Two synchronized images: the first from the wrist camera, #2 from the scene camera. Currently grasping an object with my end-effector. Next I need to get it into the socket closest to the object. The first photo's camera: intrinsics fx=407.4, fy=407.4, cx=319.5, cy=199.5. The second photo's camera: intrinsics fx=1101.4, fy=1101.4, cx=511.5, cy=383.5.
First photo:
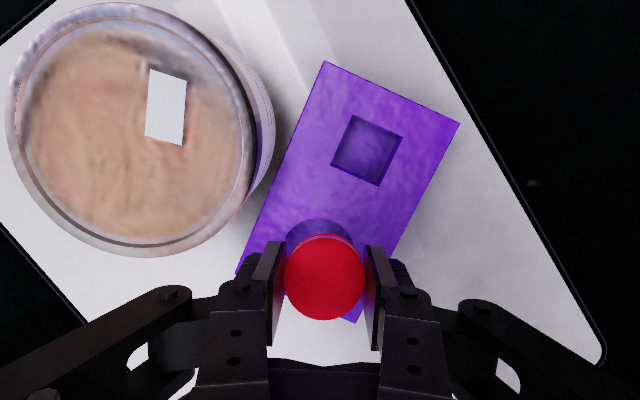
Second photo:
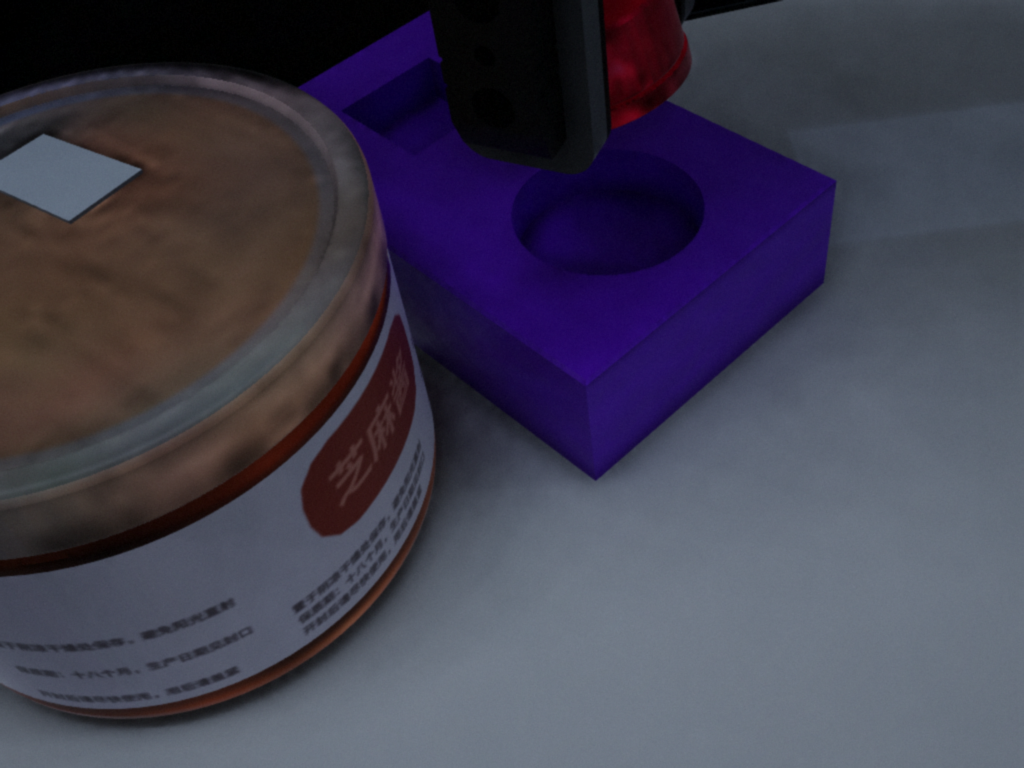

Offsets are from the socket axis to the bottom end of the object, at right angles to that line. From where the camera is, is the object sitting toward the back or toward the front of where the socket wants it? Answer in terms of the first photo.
front
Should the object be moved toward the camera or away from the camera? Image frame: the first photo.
away from the camera
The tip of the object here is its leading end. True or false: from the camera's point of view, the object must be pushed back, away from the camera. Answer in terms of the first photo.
True
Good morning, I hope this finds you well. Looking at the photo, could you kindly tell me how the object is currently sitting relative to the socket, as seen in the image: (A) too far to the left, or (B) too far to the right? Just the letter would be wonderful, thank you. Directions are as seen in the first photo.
B
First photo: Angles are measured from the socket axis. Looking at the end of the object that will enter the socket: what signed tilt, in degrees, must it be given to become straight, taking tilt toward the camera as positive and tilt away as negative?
14°
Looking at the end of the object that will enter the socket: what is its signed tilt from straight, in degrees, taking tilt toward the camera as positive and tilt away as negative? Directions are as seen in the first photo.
-14°
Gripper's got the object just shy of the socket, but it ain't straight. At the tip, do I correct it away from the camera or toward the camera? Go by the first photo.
Toward
